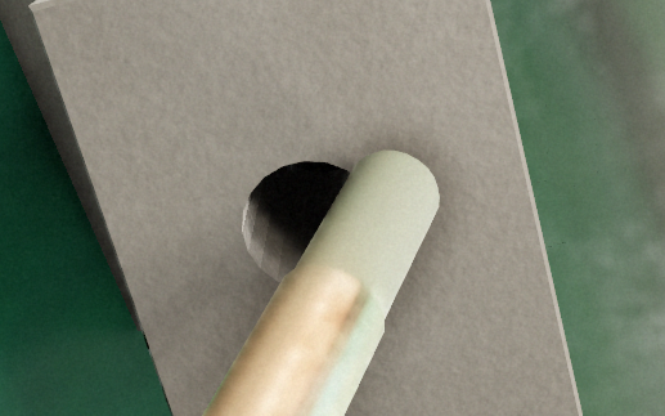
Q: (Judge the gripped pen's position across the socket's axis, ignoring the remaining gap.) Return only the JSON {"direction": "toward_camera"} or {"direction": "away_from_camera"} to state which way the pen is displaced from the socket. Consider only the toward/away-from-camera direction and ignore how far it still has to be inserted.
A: {"direction": "toward_camera"}
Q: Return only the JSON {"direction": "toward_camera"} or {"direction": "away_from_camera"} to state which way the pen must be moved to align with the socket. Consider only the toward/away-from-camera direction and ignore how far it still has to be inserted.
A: {"direction": "away_from_camera"}
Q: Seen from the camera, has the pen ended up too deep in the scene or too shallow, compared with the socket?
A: Too shallow
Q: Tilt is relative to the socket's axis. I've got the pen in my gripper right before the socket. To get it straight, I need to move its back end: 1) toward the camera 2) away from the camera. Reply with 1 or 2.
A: 1
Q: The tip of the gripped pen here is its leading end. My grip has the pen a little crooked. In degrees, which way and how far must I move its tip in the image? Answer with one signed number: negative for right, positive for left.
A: 22.4°
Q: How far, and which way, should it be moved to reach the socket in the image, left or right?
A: 10 mm left
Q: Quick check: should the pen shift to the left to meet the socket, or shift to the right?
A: It should shift to the left.
